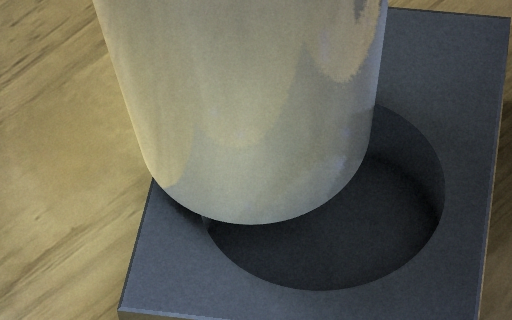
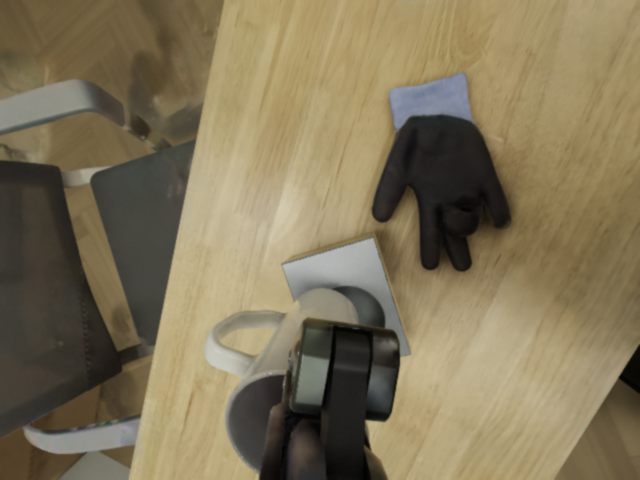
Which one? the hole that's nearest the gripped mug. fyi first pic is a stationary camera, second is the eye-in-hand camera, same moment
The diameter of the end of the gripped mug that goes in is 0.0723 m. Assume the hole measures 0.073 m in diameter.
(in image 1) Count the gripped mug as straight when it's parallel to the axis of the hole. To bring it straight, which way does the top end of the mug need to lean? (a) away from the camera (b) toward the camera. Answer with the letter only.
a

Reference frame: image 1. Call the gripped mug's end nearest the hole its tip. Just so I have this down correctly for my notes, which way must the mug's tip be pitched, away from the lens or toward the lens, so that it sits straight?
Toward

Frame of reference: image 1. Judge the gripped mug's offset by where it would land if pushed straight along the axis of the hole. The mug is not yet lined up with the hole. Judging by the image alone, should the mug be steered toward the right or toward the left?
Toward the right

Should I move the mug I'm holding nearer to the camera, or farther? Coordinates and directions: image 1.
I should move it nearer.
